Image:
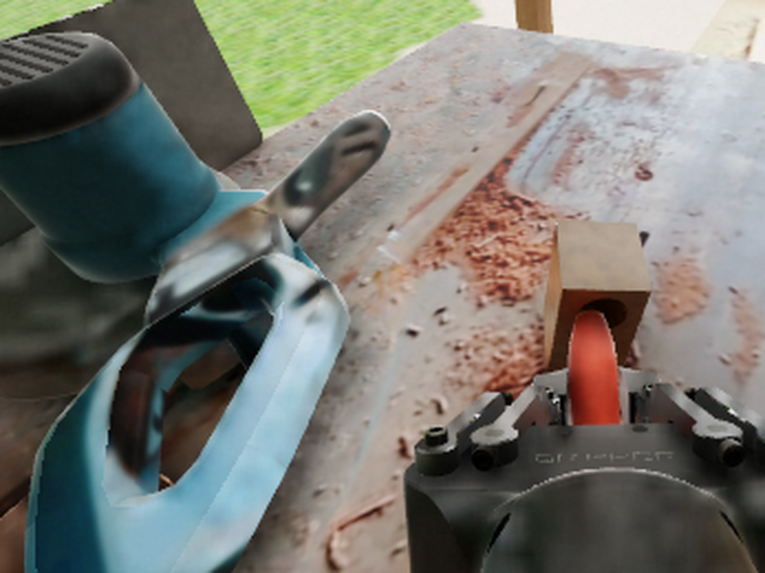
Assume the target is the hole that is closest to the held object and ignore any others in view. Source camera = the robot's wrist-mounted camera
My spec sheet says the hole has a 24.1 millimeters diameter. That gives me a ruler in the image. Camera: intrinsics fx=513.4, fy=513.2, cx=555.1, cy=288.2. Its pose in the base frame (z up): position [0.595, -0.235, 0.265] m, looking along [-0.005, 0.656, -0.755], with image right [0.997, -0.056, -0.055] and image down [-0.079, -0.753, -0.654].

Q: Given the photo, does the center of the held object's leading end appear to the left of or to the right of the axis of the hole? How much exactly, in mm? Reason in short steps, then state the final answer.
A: Leading end at (590, 318), hole at (602, 314)
Gap along the axis ≈ 1.2 mm
Pushed straight in, it lands at (589, 316)
Its miss has a component of 13.2 px left
Scale that way ≈ 2.1 px/mm
Offset = 13.2 / 2.1 = 6.3 mm
Answer: left, 6.3 mm

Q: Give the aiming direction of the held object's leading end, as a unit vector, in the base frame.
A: [0.06, 0.99, 0.09]

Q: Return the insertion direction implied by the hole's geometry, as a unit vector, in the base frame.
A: [0.00, 1.00, 0.00]

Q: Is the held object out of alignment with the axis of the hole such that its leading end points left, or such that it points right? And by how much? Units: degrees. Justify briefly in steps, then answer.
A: Leading end at (590, 318)
30 mm back along its center line: (593, 375)
If it were straight, that would be at (596, 372)
The difference has a component of 4.3 px left
At about 2.27 px/mm, that's 4.3 / 2.27 = 1.9 mm
Its rear end leans asin(1.9 / 30) = 4° that way, so its leading end points right
Answer: right, 4°

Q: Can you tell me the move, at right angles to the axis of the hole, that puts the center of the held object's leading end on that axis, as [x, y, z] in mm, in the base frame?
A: [6.3, 0.0, 0.4]

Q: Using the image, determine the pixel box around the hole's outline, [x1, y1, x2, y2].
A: [577, 298, 628, 329]

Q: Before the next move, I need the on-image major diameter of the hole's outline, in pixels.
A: 52 px

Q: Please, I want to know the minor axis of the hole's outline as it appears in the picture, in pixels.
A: 31 px

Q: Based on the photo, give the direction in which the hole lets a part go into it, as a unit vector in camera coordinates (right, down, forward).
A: [-0.06, -0.75, 0.66]

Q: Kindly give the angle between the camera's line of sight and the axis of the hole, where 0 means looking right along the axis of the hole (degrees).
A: 52°

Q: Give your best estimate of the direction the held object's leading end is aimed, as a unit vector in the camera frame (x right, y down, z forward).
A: [-0.01, -0.81, 0.58]
